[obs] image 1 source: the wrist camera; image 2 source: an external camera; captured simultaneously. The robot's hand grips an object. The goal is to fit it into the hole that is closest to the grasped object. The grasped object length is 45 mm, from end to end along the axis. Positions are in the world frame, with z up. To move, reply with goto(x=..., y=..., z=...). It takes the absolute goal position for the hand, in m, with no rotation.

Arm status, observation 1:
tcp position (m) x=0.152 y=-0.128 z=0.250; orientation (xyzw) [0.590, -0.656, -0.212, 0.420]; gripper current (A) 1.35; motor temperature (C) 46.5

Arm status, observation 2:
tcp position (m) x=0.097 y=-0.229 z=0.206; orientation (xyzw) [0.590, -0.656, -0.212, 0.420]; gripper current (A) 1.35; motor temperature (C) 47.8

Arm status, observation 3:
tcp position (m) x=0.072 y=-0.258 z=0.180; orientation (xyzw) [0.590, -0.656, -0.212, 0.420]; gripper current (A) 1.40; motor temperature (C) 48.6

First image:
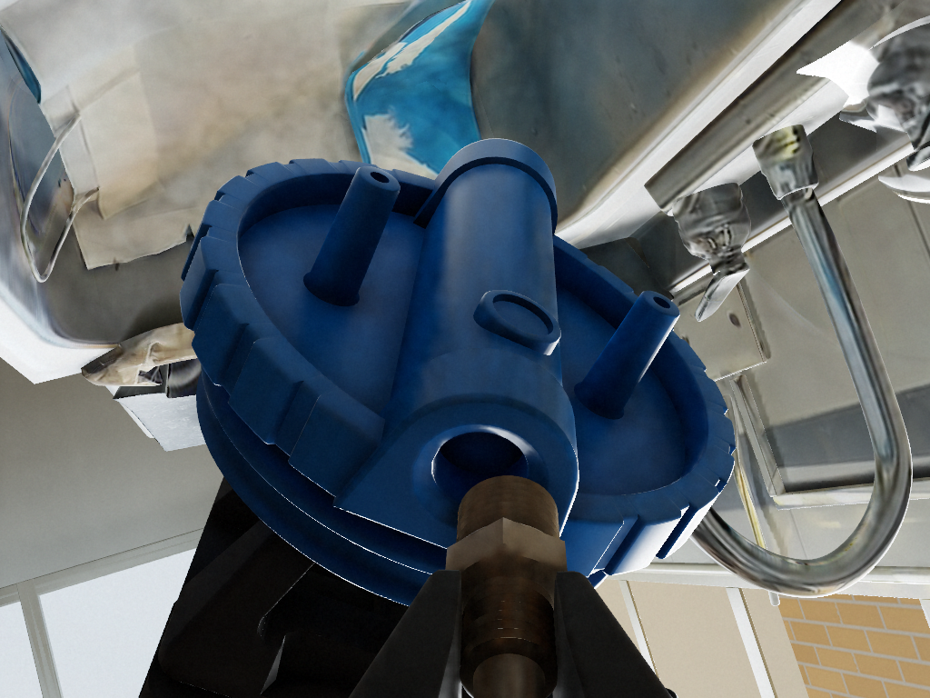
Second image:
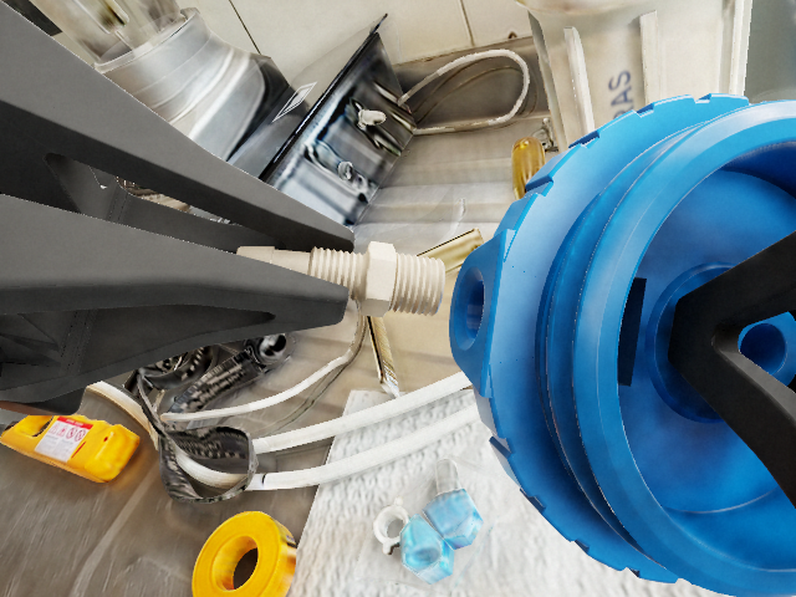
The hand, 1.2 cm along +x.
goto(x=0.084, y=-0.258, z=0.180)
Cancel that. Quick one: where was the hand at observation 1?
x=0.152 y=-0.128 z=0.250
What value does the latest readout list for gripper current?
1.40 A
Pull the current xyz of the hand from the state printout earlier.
x=0.072 y=-0.258 z=0.180
